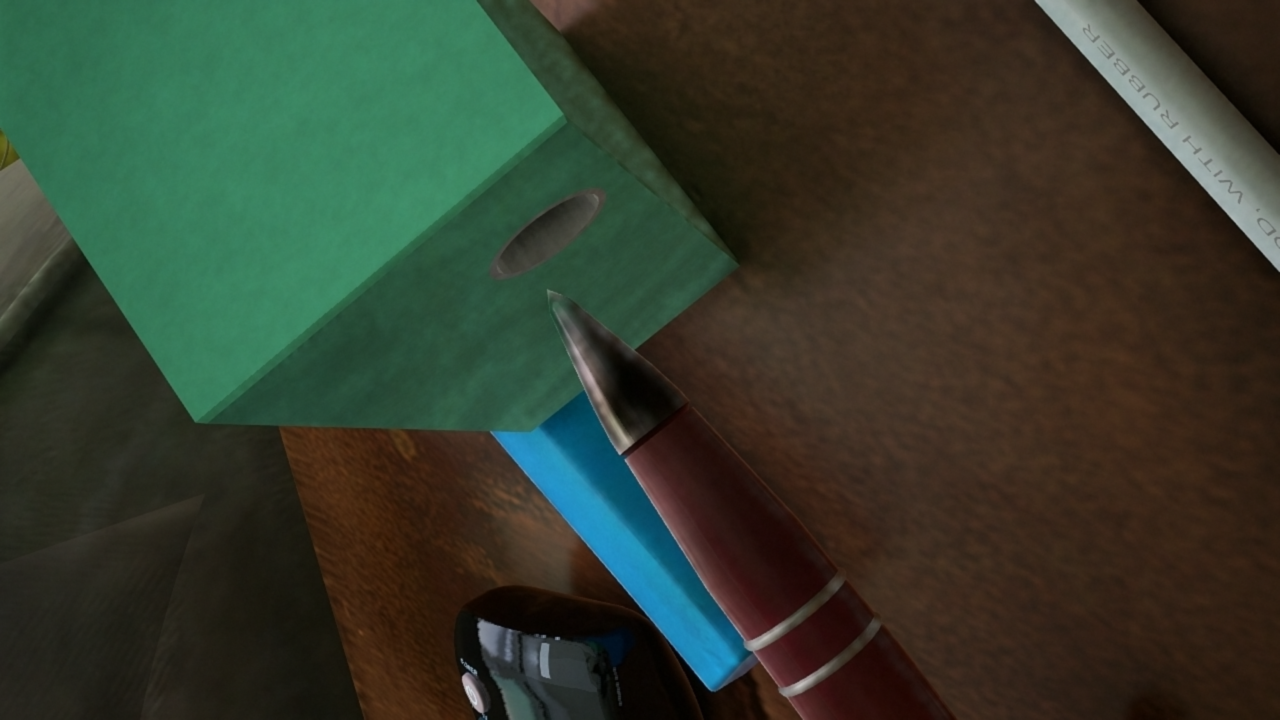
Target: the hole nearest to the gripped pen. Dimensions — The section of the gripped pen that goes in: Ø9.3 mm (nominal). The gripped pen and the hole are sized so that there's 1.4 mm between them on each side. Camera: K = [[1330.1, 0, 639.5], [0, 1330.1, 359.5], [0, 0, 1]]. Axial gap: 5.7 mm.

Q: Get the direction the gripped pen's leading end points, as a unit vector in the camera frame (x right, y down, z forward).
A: [-0.61, -0.79, 0.07]

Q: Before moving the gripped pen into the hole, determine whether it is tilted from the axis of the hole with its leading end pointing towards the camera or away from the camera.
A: Towards

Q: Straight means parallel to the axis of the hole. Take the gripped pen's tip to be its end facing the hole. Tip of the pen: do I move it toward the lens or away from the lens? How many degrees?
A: Away from the lens, 7°

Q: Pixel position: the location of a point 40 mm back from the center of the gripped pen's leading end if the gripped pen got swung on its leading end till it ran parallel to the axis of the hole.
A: (809, 643)

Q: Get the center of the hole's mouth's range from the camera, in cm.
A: 13.1 cm

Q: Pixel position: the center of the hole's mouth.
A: (548, 234)

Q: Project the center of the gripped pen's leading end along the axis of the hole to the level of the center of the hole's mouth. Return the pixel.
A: (512, 242)

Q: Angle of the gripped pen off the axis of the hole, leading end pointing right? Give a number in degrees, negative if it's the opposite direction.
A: -1

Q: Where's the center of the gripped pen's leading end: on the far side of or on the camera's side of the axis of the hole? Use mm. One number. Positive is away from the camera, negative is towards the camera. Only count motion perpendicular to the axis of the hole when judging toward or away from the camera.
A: -4.7

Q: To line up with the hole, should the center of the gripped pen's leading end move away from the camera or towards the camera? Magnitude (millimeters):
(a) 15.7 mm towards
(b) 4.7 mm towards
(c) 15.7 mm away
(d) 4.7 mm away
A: d

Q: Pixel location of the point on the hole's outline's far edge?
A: (558, 249)

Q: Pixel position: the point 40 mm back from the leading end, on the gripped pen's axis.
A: (813, 633)

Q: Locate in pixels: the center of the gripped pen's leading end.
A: (547, 289)
